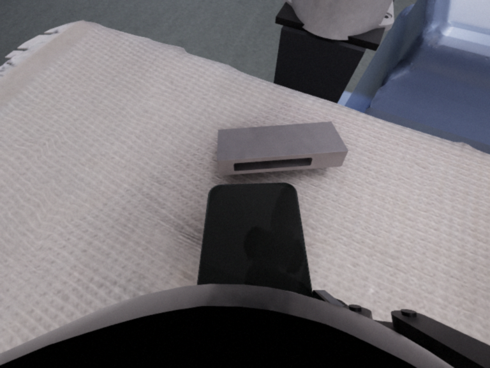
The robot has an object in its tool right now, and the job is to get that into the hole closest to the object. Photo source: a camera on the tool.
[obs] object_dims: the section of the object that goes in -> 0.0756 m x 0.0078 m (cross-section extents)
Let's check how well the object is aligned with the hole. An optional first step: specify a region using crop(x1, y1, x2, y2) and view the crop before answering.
crop(150, 70, 410, 330)
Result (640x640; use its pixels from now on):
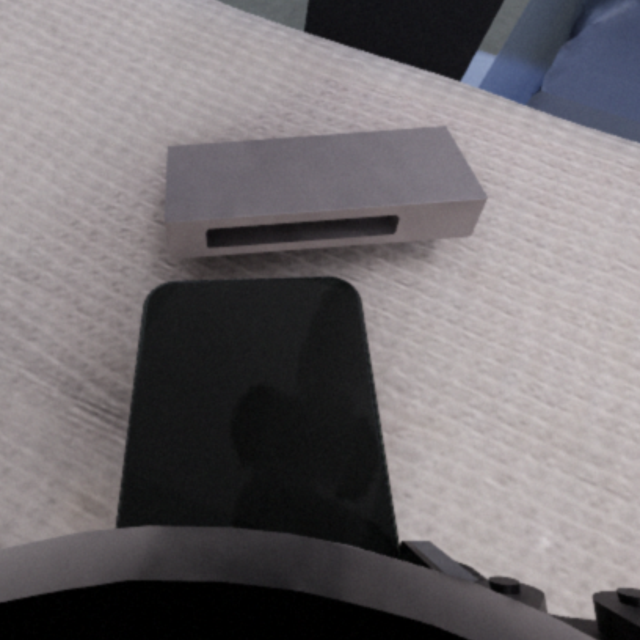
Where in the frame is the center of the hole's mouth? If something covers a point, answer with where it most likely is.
[302, 231]
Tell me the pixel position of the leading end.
[250, 282]
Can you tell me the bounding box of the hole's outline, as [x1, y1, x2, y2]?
[205, 214, 400, 248]
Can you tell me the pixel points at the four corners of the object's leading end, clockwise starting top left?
[159, 278], [343, 273], [340, 285], [163, 289]
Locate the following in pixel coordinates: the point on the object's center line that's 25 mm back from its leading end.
[251, 345]
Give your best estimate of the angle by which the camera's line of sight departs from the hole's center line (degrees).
45
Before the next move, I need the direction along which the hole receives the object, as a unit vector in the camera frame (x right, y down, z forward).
[-0.06, -0.76, 0.65]
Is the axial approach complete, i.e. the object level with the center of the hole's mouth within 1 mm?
No
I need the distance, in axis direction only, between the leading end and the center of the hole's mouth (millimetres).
30.5
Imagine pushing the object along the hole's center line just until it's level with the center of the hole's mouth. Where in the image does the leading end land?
[244, 223]
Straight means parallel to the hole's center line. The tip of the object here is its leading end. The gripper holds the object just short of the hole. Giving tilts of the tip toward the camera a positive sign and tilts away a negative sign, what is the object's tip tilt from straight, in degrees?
+7°
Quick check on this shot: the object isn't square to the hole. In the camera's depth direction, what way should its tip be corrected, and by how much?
Away from the camera, 7°
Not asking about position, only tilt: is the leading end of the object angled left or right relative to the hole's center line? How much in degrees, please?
5 degrees right
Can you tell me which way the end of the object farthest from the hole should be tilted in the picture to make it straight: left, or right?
Right
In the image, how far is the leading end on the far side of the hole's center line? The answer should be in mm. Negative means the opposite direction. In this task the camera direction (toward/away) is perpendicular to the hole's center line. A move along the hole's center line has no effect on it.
-9.8
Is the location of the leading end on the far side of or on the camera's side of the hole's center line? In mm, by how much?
9.8 mm to the camera's side
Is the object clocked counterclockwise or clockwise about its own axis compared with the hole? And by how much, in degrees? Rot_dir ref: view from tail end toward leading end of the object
1 degree counterclockwise
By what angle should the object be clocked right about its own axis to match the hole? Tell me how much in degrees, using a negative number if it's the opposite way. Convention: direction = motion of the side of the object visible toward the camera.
1
